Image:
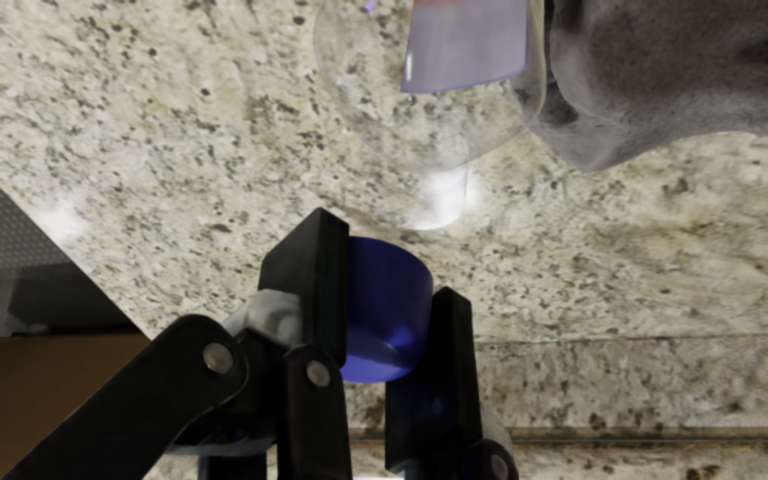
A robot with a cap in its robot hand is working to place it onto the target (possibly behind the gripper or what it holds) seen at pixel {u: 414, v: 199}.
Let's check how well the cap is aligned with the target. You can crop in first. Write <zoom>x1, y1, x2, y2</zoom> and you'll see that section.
<zoom>160, 20, 570, 430</zoom>
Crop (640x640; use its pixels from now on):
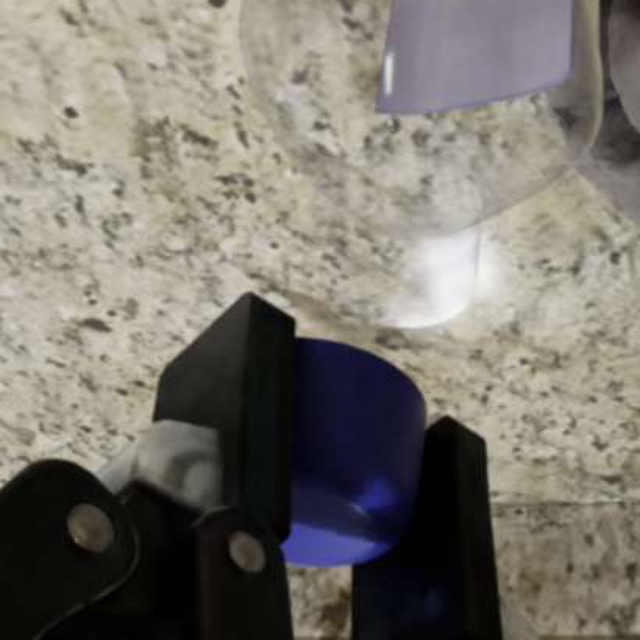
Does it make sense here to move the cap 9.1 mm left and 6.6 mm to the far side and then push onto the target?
No. That move goes the wrong way. Shift the cap 9.1 mm right and 6.6 mm to the far side. Then guide it straight on.
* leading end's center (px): [318, 401]
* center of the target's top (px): [397, 279]
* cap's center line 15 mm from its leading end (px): [301, 492]
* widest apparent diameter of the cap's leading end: 219 px
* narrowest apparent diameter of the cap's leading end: 119 px
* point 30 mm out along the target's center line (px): [376, 437]
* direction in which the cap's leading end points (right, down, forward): [0.14, -0.80, 0.59]
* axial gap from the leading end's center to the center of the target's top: 29.6 mm
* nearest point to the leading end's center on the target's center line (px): [376, 435]
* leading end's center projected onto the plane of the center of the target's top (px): [344, 244]
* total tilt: 1°
